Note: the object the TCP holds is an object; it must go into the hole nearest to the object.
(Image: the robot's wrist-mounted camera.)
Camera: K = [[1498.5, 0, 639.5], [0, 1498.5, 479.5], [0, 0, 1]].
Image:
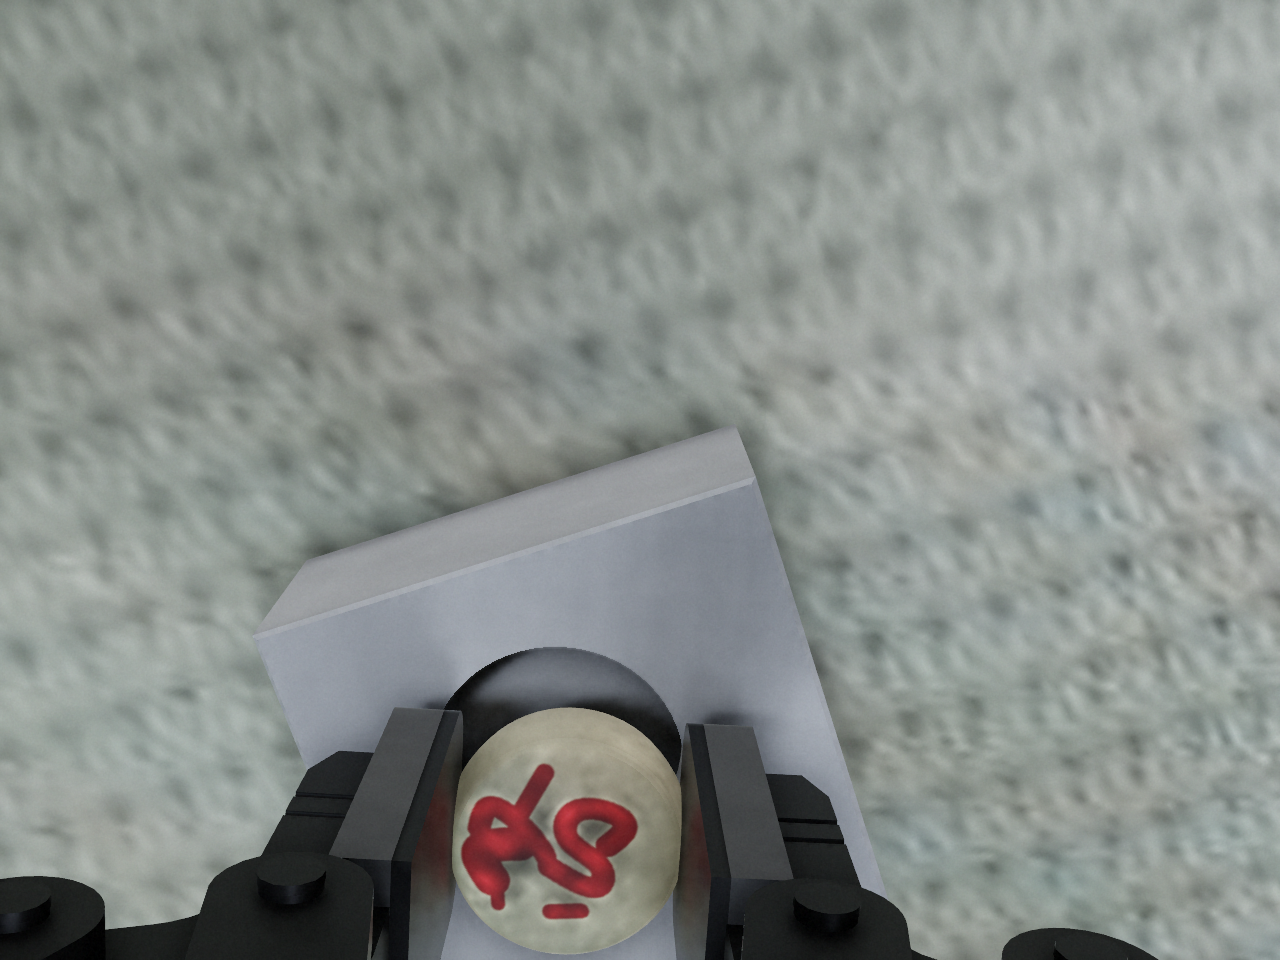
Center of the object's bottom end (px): (569, 807)
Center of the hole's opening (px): (556, 767)
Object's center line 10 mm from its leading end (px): (566, 849)
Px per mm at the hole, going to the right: 9.3
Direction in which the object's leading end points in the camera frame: [-0.02, -0.22, 0.98]
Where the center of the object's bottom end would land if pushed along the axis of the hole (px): (569, 806)
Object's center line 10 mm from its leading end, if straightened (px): (566, 850)
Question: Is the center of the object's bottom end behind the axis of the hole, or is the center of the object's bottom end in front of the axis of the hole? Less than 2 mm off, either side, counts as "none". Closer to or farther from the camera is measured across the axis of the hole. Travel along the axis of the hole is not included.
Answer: Behind
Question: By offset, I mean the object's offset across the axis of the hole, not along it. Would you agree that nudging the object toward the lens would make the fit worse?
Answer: No
